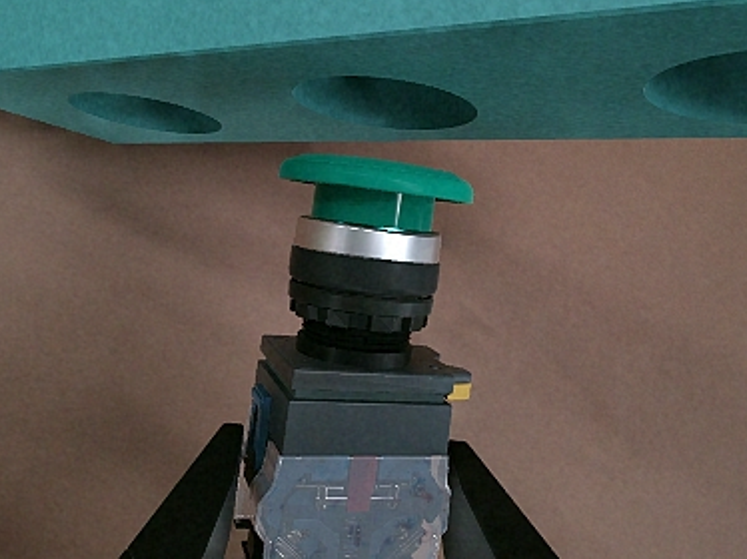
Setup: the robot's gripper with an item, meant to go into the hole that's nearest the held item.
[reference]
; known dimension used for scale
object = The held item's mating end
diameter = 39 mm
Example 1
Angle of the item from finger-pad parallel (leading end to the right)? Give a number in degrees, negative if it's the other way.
+1

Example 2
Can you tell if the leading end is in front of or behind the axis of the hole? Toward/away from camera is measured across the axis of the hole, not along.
in front

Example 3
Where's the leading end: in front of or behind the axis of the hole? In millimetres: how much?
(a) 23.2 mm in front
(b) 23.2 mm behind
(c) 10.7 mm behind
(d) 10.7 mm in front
d

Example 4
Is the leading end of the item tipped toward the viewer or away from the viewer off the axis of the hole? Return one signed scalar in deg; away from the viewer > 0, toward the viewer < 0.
-7

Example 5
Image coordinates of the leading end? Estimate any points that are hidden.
(378, 160)

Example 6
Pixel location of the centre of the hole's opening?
(384, 106)

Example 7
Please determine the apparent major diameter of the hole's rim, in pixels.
186

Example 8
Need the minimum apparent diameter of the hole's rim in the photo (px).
50

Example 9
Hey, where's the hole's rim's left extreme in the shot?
(292, 95)

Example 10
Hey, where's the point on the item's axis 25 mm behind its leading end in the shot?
(362, 284)

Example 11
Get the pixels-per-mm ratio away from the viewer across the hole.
1.2

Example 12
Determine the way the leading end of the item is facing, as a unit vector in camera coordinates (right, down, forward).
[0.13, -0.99, 0.04]

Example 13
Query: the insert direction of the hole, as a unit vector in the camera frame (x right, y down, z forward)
[0.12, -0.98, 0.17]

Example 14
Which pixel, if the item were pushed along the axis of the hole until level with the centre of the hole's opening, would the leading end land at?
(386, 92)
